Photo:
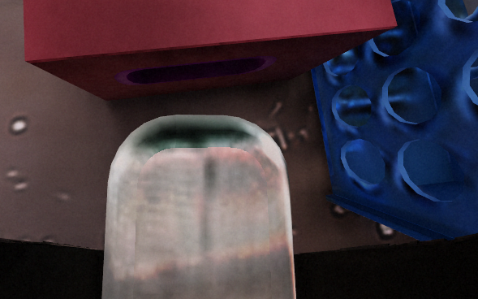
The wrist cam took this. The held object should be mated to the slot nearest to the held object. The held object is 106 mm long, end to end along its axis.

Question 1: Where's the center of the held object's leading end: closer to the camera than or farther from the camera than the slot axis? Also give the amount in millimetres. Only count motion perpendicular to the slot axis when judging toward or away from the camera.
16.6 mm closer
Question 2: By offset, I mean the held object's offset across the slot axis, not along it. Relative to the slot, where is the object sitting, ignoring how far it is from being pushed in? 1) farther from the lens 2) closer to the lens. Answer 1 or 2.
2
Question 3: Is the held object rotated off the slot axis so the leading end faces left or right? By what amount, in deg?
7.5° right
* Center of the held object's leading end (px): (199, 115)
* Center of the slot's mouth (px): (197, 71)
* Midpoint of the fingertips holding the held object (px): (200, 248)
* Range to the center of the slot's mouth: 10.0 cm
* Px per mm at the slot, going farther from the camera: 0.6
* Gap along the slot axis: 21.0 mm
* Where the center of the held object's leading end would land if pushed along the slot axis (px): (192, 60)
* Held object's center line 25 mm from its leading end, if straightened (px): (209, 186)
